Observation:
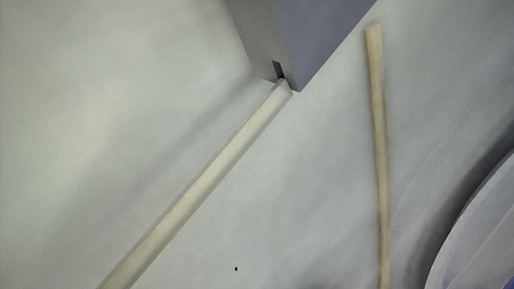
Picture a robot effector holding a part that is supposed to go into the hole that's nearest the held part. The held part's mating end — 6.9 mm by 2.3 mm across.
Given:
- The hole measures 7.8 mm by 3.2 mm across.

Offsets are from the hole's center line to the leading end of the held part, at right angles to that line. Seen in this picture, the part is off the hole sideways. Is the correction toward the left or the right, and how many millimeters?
Toward the left, 5 mm
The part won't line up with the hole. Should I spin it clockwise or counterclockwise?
Spin it 14° clockwise.
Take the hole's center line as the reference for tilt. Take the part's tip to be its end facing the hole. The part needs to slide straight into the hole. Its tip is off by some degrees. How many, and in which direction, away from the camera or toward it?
4 degrees, away from the camera.
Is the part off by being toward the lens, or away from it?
Away from the lens, 2 mm.
